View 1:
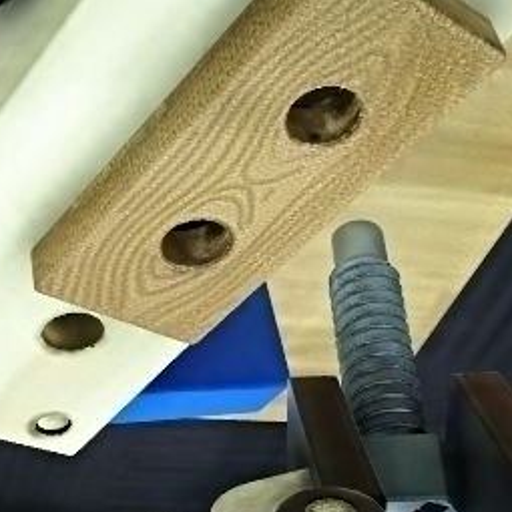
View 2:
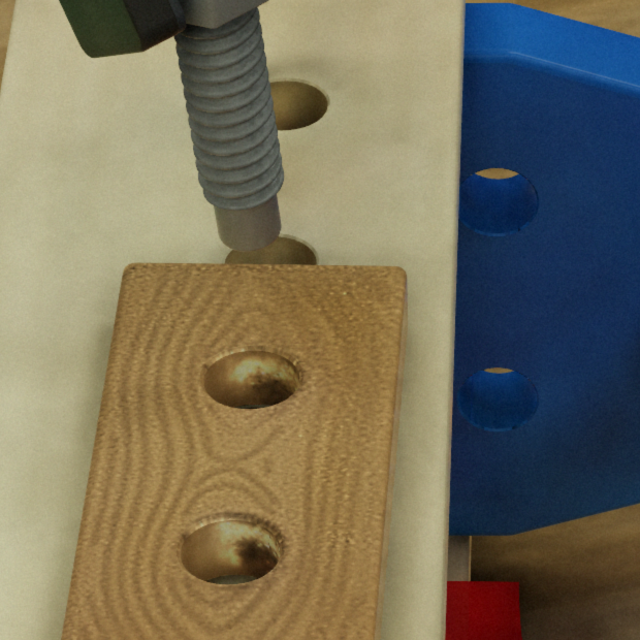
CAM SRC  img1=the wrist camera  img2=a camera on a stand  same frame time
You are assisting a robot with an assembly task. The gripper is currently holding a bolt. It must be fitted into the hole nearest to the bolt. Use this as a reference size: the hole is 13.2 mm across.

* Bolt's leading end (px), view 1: [356, 235]
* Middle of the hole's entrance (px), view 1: [324, 117]
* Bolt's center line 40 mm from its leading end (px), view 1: [390, 451]
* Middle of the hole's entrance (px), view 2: [251, 377]
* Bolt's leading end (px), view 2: [250, 232]
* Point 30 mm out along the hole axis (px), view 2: [242, 198]
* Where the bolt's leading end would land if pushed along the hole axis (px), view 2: [257, 384]
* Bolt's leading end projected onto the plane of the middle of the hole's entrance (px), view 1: [321, 126]
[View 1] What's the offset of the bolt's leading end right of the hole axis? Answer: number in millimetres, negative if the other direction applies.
-0.9
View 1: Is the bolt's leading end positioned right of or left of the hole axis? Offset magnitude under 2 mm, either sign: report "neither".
neither
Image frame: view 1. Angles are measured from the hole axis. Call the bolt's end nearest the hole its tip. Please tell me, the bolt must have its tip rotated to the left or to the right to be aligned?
To the left.
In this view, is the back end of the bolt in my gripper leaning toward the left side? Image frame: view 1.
Yes
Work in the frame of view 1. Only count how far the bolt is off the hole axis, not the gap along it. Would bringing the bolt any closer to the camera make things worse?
No
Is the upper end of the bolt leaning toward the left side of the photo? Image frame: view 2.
Yes
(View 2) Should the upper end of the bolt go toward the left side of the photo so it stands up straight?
No
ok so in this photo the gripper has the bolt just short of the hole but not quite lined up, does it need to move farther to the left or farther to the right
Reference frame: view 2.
farther to the left
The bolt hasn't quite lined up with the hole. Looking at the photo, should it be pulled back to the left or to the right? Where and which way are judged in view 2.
It should be pulled back to the left.
